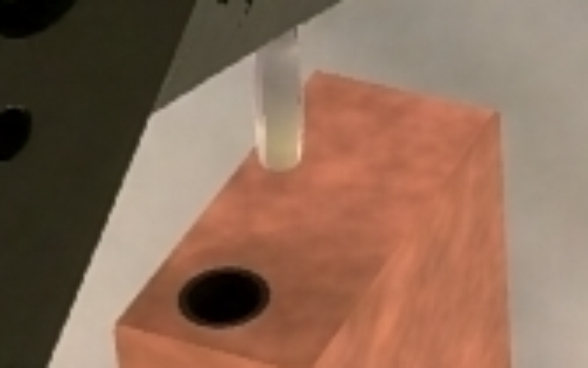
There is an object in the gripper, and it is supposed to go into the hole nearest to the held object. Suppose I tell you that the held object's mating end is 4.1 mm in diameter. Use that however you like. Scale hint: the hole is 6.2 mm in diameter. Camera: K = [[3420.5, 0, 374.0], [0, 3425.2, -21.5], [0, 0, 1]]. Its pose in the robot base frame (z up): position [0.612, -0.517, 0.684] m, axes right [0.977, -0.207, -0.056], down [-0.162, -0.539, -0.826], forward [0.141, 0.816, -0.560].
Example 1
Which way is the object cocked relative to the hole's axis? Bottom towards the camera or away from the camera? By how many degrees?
3° towards
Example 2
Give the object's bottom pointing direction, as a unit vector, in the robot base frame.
[-0.07, -0.04, -1.00]
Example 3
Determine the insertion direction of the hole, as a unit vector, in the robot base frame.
[0.00, 0.00, -1.00]
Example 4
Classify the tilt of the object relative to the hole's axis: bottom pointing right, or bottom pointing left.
Left
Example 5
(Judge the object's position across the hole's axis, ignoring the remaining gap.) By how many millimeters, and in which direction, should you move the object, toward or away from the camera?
3.9 mm toward the camera
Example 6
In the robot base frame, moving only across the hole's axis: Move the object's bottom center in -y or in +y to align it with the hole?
-y
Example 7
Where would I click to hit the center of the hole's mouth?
(224, 297)
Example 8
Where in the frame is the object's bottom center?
(279, 164)
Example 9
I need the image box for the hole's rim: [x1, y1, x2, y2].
[186, 273, 261, 322]
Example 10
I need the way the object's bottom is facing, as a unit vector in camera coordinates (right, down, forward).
[0.00, 0.86, 0.52]
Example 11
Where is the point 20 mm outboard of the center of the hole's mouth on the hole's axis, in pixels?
(203, 97)
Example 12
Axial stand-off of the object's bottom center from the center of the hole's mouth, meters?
0.0098 m
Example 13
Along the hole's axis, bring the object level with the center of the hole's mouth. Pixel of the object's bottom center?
(288, 260)
